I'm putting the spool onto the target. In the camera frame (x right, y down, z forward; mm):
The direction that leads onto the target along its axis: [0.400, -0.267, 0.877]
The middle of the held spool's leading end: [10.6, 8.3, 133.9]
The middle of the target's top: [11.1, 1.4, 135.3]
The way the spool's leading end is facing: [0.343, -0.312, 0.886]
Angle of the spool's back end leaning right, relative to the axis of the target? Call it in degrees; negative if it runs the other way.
3.5

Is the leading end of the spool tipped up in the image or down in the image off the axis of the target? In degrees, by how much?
2.3° up

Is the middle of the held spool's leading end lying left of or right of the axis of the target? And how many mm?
1 mm right

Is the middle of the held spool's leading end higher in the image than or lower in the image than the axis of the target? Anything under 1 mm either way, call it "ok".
lower
